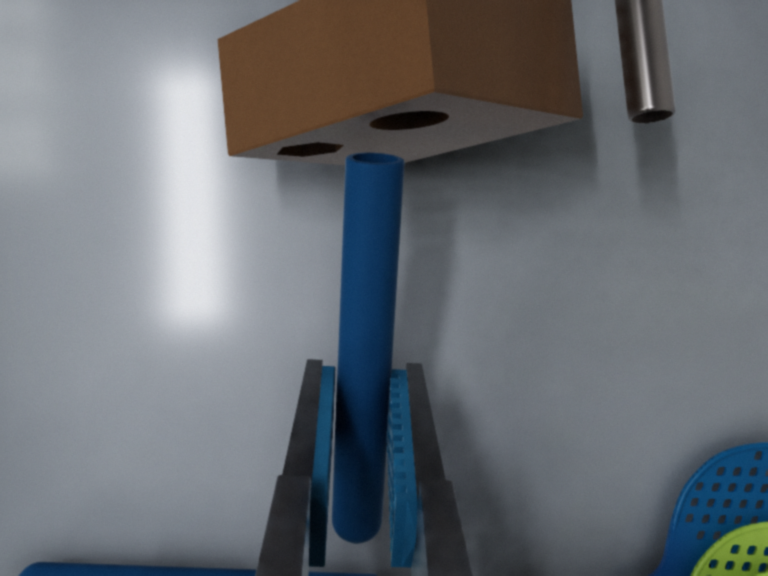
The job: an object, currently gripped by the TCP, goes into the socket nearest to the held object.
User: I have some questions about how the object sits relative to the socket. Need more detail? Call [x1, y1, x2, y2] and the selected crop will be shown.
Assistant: [140, 30, 470, 360]
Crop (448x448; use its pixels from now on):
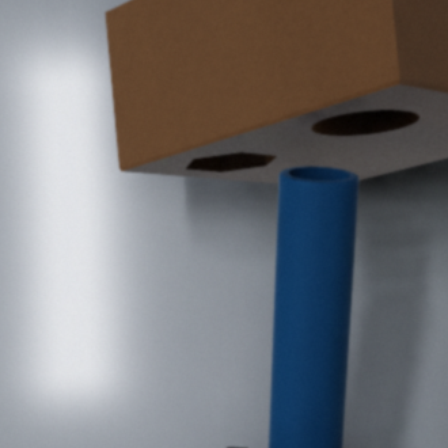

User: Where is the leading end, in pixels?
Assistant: (319, 173)

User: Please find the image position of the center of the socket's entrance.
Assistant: (365, 123)

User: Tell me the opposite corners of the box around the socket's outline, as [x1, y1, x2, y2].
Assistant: [311, 110, 419, 135]

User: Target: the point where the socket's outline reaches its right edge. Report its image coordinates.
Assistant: (419, 117)

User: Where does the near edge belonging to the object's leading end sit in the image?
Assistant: (316, 182)

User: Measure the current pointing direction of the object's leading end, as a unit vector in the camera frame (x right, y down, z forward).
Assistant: [0.05, -0.94, -0.35]

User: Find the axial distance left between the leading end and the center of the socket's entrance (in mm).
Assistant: 8

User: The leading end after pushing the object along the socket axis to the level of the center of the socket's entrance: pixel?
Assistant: (314, 124)

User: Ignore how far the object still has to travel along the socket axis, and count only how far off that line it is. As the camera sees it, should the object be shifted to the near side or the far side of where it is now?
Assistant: the far side

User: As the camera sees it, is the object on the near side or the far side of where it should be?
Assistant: the near side

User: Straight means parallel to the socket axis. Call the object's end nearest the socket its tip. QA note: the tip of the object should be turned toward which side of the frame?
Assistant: Left

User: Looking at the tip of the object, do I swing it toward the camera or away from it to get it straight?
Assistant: Away

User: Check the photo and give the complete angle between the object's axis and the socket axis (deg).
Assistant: 23
